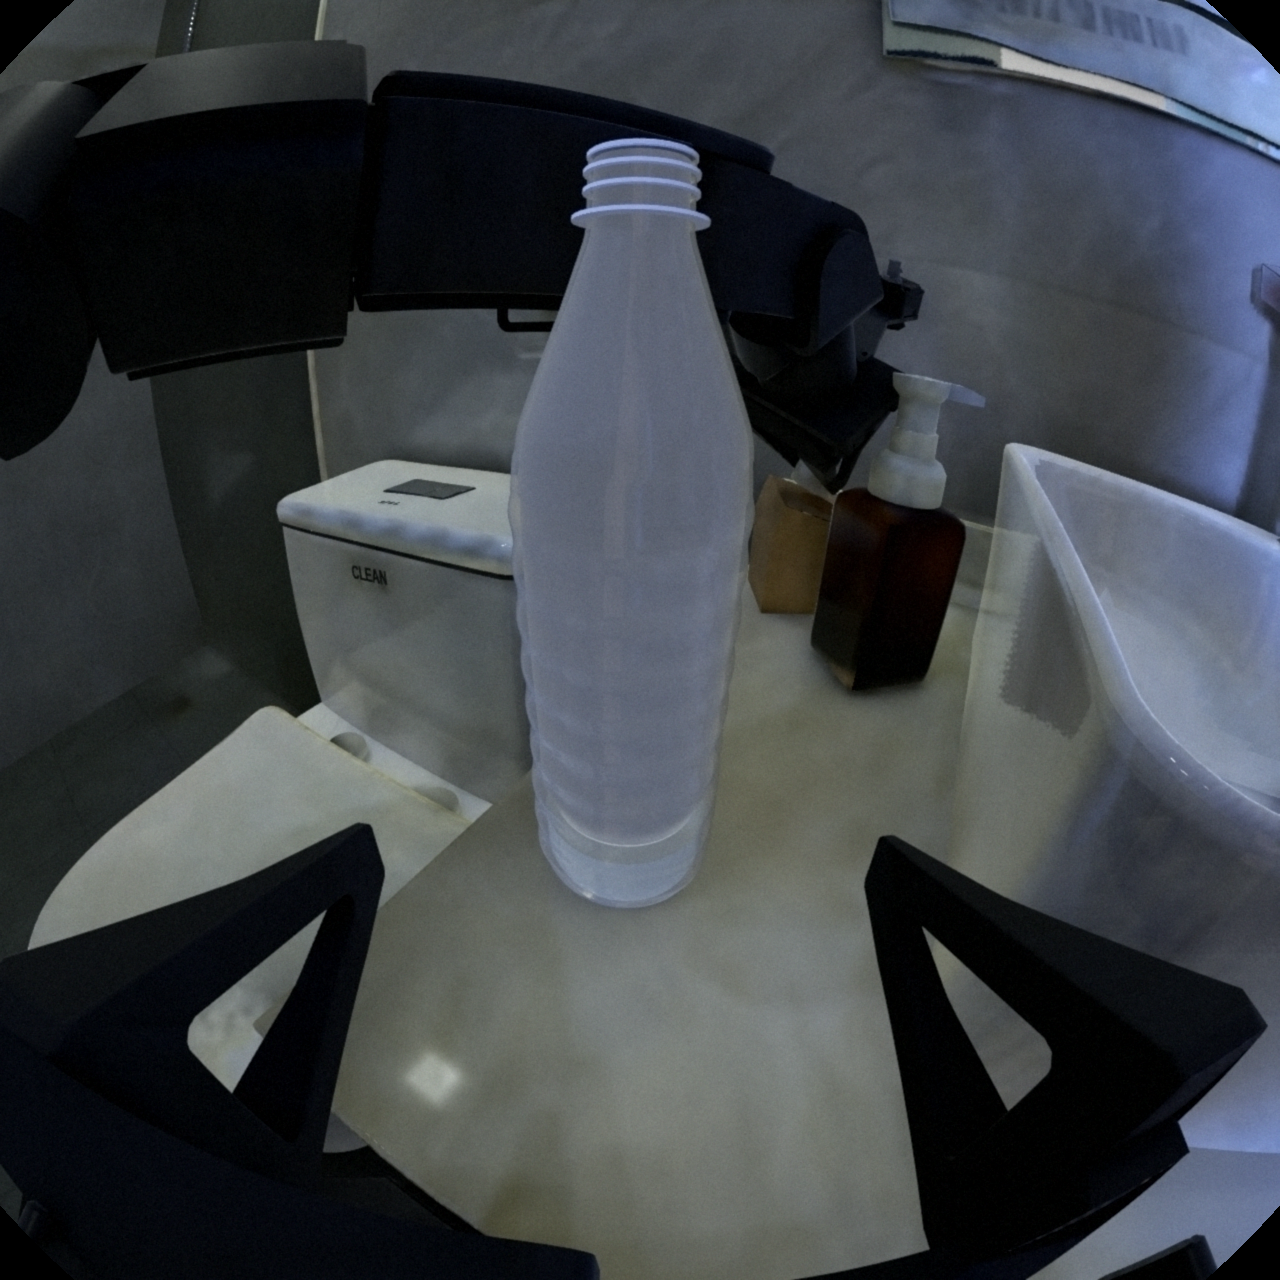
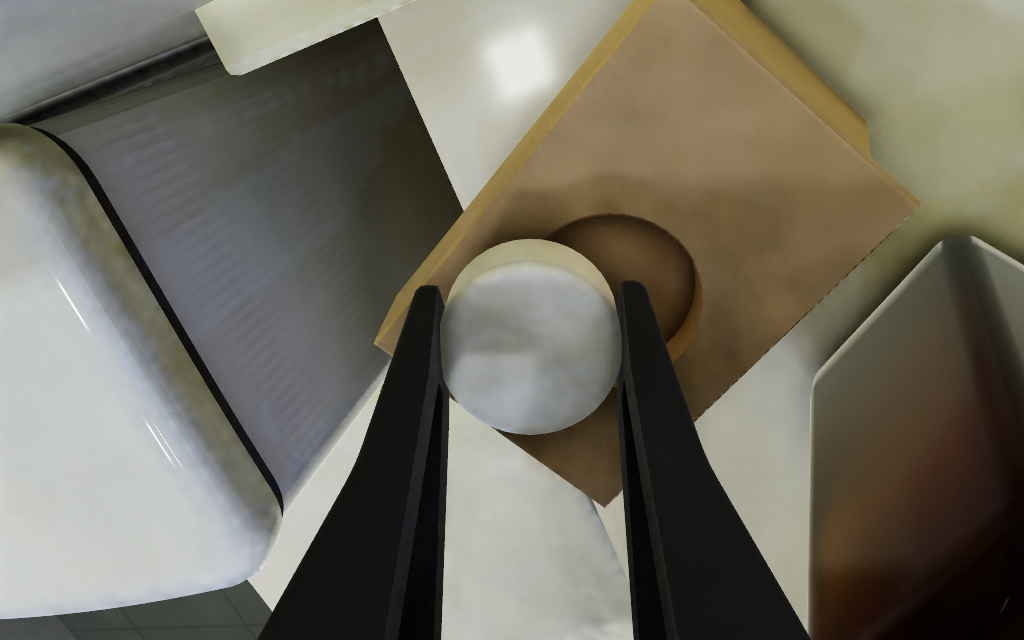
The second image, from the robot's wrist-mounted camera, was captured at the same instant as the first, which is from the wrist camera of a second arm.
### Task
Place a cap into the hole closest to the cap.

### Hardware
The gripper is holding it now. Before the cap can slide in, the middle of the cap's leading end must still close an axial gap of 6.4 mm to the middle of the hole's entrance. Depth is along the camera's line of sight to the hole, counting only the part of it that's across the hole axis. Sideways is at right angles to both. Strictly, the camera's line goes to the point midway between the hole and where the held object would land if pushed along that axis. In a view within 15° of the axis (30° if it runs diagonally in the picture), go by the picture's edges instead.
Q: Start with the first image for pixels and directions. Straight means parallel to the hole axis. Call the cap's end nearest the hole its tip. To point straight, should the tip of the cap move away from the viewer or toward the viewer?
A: away
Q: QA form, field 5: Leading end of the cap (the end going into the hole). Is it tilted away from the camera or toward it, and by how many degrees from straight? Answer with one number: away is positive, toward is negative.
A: -4°
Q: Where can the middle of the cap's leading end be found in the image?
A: [809, 486]
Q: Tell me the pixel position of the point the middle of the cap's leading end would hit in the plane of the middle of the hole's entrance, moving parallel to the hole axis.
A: [806, 494]
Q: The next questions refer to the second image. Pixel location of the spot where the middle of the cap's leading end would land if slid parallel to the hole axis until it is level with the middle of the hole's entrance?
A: [531, 309]
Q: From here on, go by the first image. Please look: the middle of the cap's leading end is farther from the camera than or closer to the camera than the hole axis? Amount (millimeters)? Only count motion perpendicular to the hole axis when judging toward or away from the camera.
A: Farther, 6 mm
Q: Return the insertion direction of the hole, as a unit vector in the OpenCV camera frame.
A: [-0.30, 0.77, 0.56]
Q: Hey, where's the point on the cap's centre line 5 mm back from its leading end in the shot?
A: [813, 480]
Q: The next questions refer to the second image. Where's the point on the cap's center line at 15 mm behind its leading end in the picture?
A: [529, 352]
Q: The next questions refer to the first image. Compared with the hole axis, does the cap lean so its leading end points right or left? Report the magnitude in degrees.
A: Left, 3°
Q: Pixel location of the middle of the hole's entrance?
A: [821, 504]
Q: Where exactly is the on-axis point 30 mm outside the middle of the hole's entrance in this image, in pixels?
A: [840, 466]
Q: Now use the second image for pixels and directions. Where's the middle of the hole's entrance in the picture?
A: [607, 304]
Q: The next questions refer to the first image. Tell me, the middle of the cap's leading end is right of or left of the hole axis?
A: Left
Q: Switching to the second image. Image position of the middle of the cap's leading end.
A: [530, 323]
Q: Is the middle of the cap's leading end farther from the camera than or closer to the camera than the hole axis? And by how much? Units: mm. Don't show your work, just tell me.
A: 0 mm
